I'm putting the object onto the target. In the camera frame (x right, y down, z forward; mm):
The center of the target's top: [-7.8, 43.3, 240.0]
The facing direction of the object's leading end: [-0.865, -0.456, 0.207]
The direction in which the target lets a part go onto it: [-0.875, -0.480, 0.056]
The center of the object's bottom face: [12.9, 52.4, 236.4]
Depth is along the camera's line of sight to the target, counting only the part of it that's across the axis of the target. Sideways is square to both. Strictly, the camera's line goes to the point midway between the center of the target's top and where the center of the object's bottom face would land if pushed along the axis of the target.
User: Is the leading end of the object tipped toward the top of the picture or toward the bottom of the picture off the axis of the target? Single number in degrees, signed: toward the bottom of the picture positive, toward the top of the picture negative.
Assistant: -0.5
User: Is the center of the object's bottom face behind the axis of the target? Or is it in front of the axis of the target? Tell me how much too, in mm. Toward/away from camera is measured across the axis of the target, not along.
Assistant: 2.6 mm in front
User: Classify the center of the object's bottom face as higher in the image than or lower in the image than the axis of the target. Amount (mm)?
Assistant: 1.5 mm higher
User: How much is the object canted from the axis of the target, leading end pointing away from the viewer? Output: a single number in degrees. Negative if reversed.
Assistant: 8.8
